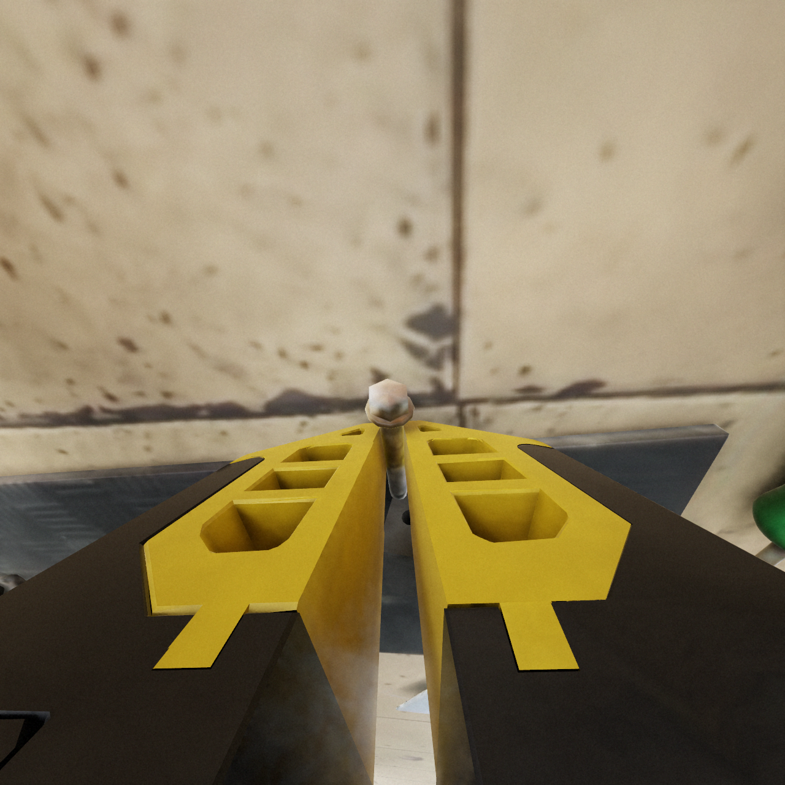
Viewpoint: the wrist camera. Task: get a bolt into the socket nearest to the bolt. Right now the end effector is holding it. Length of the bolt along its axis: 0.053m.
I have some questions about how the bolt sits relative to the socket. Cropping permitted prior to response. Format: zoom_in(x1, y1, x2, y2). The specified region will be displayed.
zoom_in(330, 440, 480, 590)
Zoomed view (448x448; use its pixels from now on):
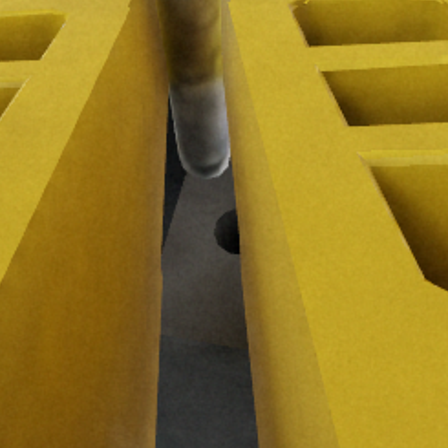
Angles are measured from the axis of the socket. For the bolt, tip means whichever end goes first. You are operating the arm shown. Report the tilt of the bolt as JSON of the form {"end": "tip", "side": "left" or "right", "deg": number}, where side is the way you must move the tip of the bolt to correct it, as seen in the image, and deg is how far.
{"end": "tip", "side": "right", "deg": 3}
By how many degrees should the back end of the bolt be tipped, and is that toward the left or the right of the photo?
3°, toward the left.
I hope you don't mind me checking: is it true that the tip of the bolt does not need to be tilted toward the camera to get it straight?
No
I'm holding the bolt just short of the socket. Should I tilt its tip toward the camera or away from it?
Toward the camera.
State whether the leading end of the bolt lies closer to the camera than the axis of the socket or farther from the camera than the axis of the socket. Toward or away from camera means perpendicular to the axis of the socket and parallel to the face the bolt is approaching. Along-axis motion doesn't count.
farther
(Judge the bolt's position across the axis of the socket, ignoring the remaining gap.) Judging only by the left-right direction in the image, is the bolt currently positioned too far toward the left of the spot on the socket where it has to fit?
Yes
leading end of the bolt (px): (204, 155)
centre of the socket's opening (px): (240, 230)
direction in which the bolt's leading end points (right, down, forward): [0.06, 0.68, 0.73]
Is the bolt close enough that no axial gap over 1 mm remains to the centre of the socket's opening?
no
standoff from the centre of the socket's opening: 11.7 mm
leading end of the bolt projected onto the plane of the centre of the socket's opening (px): (218, 214)
